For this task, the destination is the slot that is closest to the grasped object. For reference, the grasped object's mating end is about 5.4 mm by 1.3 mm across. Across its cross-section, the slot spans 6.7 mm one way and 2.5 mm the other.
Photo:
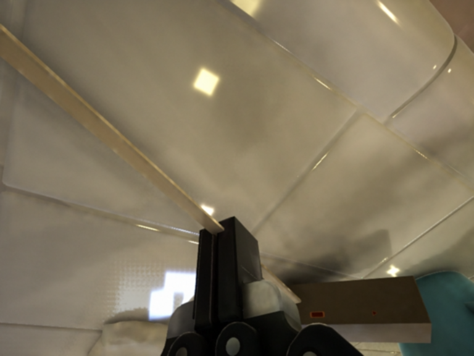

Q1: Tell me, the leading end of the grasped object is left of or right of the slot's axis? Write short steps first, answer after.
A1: Leading end at (297, 302), slot at (317, 314)
Gap along the axis ≈ 9.6 mm
Pushed straight in, it lands at (302, 307)
Its miss has a component of 13.5 px left
Scale that way ≈ 1.67 px/mm
Offset = 13.5 / 1.67 = 8.1 mm
Answer: Left
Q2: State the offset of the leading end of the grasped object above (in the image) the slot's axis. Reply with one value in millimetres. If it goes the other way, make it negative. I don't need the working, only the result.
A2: 5.1
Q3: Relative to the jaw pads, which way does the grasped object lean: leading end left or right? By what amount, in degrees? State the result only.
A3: 0°
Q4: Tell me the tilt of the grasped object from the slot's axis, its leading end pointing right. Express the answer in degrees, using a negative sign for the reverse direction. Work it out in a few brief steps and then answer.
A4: Leading end at (297, 302)
50 mm back along its center line: (259, 269)
If it were straight, that would be at (264, 262)
The difference has a component of 5.6 px left
At about 2.04 px/mm, that's 5.6 / 2.04 = 2.7 mm
Its rear end leans asin(2.7 / 50) = 3° that way, so its leading end points right
Answer: 3
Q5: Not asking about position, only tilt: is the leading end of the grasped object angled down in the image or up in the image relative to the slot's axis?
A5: Up
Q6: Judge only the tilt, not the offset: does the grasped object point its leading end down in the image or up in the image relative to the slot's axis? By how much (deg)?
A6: 3° up
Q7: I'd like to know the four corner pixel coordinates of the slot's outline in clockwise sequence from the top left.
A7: (311, 312), (322, 312), (323, 316), (311, 317)
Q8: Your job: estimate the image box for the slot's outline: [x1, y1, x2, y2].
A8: [311, 312, 323, 317]
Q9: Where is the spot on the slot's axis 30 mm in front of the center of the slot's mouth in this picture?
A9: (302, 294)
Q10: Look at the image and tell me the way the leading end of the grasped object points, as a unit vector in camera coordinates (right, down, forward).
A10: [0.50, 0.61, 0.62]
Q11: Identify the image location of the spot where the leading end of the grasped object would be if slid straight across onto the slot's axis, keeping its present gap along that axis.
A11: (312, 308)
